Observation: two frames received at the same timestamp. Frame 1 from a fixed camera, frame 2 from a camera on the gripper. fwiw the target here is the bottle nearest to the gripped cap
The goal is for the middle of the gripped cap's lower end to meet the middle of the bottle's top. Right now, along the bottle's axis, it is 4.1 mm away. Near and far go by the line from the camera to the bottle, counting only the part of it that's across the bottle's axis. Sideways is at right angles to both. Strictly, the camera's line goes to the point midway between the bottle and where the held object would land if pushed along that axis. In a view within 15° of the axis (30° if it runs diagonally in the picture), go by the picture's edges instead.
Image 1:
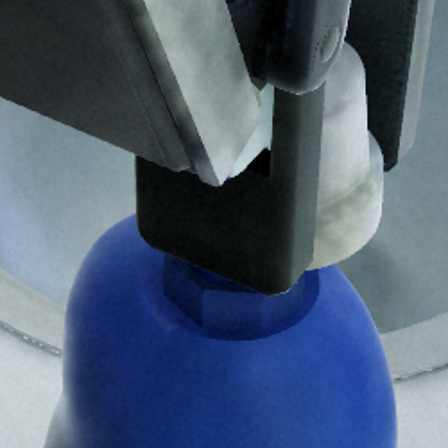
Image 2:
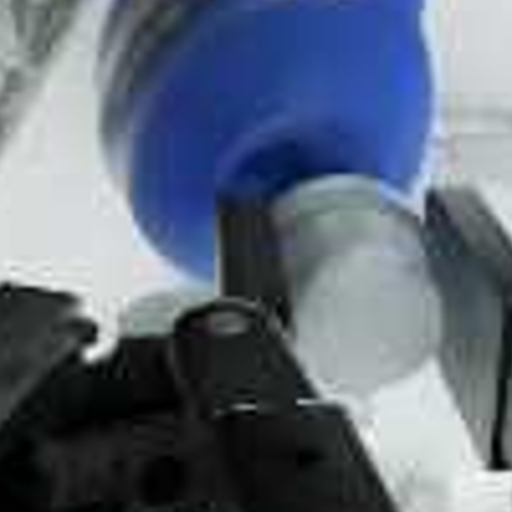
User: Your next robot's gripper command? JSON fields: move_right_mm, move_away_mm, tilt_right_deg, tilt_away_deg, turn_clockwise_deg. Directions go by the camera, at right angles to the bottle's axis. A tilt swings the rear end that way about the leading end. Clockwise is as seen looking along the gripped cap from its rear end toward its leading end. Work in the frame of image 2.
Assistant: {"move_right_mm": -3.3, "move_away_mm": -5.6, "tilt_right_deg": 0, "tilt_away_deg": 4, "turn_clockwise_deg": 0}
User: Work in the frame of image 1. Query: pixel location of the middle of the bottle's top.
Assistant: [236, 243]
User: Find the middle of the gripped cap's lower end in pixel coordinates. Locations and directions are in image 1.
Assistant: [285, 209]
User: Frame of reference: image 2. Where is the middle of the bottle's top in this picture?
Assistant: [299, 218]
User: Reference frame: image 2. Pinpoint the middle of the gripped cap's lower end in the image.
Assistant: [338, 254]
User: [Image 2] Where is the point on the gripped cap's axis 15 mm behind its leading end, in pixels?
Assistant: [357, 297]
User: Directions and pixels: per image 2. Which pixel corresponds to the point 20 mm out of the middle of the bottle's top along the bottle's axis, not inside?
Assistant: [322, 281]
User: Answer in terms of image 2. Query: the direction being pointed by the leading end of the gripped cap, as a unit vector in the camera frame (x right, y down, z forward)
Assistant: [0.00, -0.31, 0.95]
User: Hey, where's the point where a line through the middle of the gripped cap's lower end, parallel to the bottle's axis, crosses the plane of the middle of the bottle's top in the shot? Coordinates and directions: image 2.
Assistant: [333, 242]
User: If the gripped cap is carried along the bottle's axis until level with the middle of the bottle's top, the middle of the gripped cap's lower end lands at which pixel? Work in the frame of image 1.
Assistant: [282, 232]
